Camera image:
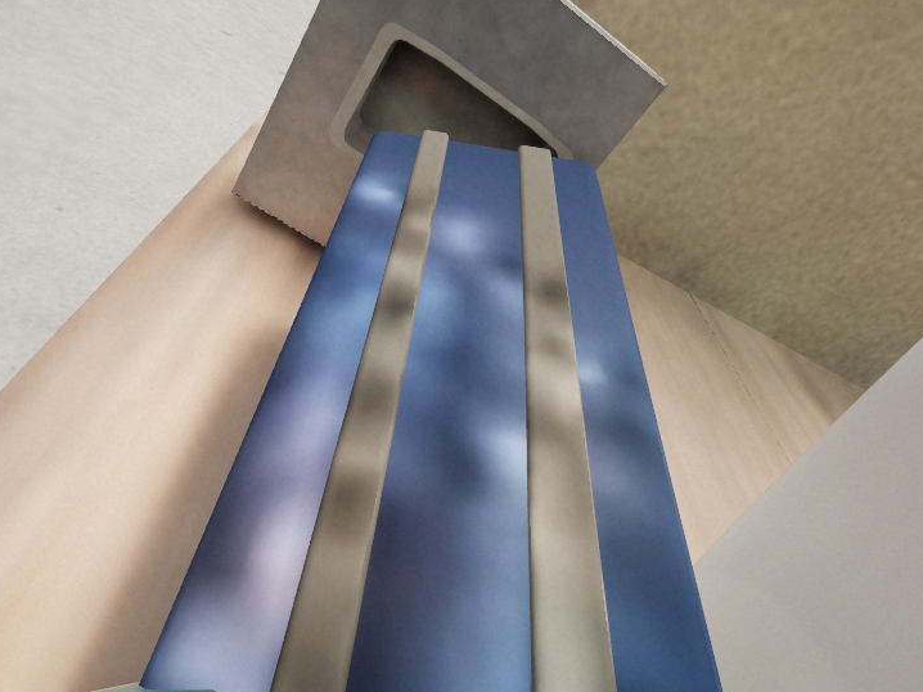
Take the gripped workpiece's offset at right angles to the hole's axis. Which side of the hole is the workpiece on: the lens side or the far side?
the far side

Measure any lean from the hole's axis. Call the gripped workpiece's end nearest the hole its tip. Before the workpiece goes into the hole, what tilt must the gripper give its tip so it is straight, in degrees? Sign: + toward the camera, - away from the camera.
-7°

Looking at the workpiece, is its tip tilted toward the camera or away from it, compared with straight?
toward

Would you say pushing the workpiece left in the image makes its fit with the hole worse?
No

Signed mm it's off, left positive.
-9 mm

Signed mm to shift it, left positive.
9 mm

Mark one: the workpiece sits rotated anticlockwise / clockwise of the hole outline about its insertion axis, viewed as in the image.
anticlockwise
